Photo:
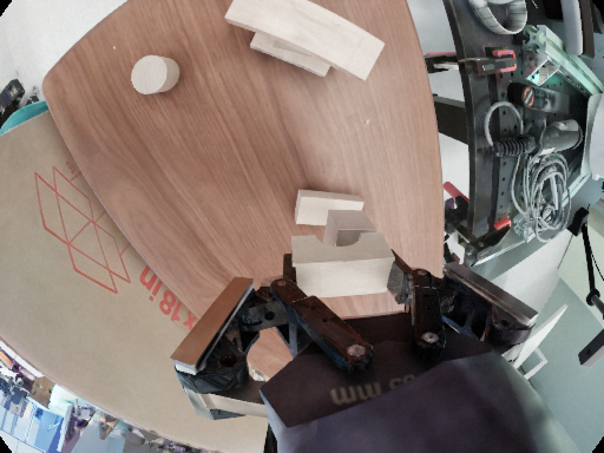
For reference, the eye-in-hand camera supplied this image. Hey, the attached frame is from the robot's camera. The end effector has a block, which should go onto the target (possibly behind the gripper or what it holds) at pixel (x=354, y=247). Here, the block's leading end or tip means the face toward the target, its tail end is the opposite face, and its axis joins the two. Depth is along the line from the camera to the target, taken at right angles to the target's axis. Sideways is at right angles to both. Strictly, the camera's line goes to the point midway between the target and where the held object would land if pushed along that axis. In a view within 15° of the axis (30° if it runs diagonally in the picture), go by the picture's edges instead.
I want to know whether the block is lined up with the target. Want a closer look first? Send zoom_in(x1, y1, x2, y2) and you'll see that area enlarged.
zoom_in(260, 200, 400, 340)
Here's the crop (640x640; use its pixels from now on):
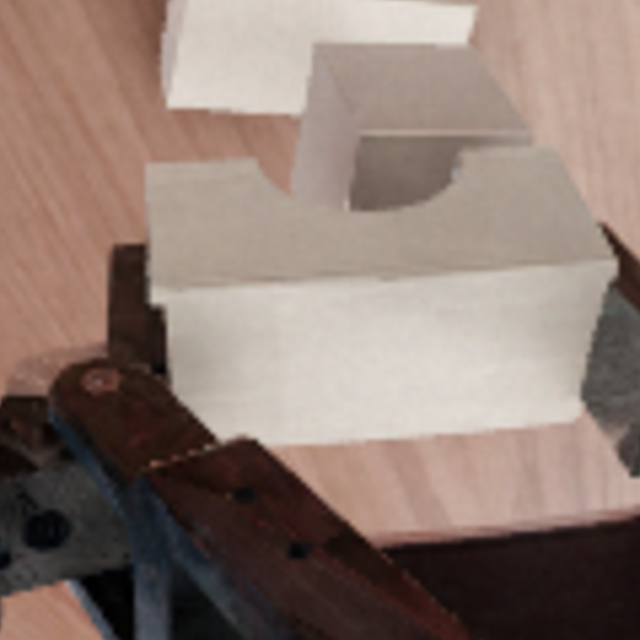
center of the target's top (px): [431, 215]
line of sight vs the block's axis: 38 degrees
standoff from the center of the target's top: 0.35 cm
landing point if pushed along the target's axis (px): [344, 220]
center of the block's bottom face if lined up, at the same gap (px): [438, 229]
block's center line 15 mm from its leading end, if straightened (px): [376, 299]
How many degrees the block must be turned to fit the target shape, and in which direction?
6° clockwise
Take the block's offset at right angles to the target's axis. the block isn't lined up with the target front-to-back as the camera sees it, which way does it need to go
back, away from the camera
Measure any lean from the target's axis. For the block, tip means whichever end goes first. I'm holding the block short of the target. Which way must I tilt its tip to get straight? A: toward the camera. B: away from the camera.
A
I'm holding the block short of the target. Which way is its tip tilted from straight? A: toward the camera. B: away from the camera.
B
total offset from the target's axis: 1.44 cm
